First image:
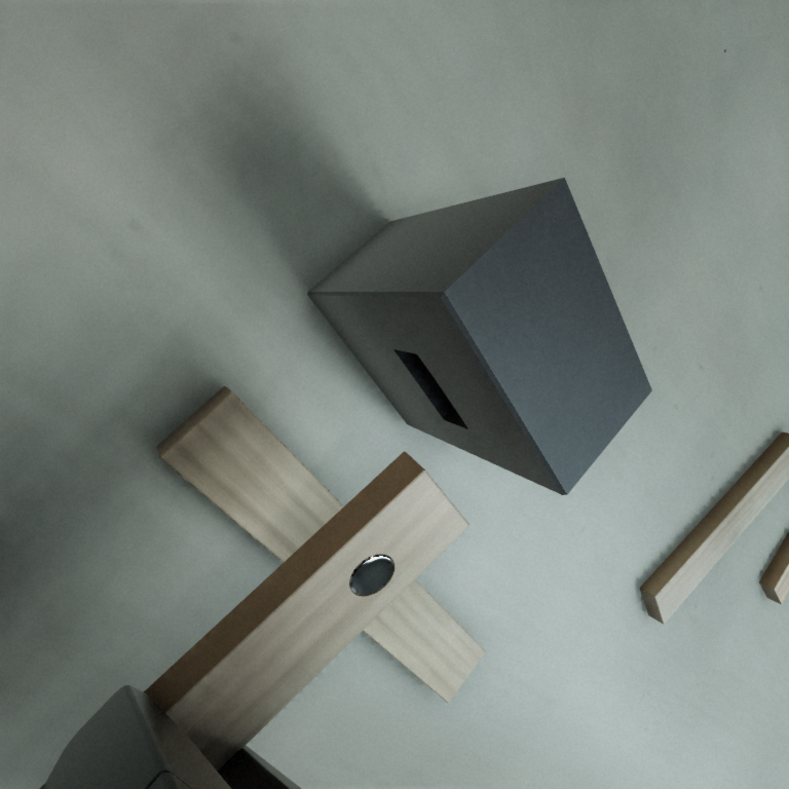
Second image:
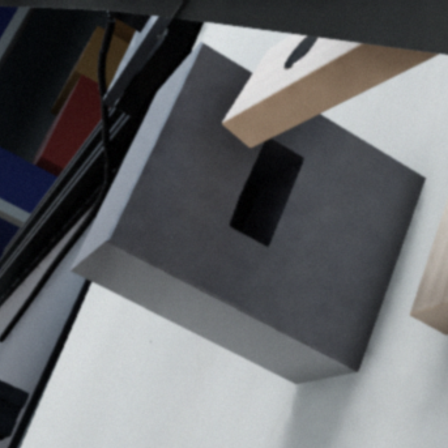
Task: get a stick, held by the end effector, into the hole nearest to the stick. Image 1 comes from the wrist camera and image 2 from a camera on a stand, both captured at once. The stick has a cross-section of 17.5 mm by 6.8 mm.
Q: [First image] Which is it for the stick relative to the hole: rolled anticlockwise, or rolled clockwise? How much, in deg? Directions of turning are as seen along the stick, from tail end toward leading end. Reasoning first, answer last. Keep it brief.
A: Across its leading end, its midline runs from (428, 479) to (449, 499)
Matched to the hole, that would run from (429, 480) to (448, 497)
So it's rolled about 8° clockwise
Answer: Clockwise, 8 degrees

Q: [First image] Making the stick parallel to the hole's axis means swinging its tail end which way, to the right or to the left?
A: Right

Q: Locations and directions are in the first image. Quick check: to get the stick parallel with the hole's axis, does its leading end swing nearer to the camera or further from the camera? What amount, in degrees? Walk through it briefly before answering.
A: Leading end at (438, 488)
50 mm back along its center line: (204, 711)
If it were straight, that would be at (206, 744)
The difference has a component of 18.5 px further from the camera
At about 3.25 px/mm, that's 18.5 / 3.25 = 5.7 mm
Its tail end leans asin(5.7 / 50) = 7° that way, so its leading end points nearer to the camera
Answer: Further, 7 degrees

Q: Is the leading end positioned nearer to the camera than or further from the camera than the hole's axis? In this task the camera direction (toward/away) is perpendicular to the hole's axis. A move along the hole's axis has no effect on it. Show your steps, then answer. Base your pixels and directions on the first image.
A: The first image: leading end at (438, 488), hole at (432, 390)
The second image: leading end at (258, 98), hole at (267, 190)
Let g be the gap along the axis, d the offset away from the first image's camera, and s the offset to the right in the first image
s ≈ 12.8 mm
In the first image it looks 11.1 mm out along the axis: 0.95 g + 0.31 d - 0.02 s = 11.1
In the second image it looks 7.3 mm out along the axis: 0.48 g + 0.8 d + 0.35 s = 7.3
Solving: g = 13.4 mm, d = -4.5 mm
Answer: Nearer

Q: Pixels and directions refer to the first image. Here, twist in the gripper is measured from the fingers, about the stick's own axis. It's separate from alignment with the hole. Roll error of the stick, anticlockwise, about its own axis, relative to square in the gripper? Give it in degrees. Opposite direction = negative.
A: -7
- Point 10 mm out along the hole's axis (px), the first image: (395, 427)
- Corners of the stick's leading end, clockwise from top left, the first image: (404, 449), (425, 468), (471, 526), (449, 505)
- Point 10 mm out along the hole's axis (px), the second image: (290, 175)
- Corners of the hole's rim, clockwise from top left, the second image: (265, 135), (304, 158), (268, 247), (227, 225)
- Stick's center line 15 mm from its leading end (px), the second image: (308, 70)
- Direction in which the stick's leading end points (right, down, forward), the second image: [-0.53, 0.15, 0.83]
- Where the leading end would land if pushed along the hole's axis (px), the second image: (229, 124)
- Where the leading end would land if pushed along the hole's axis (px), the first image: (489, 432)

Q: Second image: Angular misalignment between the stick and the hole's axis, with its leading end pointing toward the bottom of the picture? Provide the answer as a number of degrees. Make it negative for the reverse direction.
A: -2

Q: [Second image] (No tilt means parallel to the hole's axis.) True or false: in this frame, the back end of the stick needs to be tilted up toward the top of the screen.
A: True
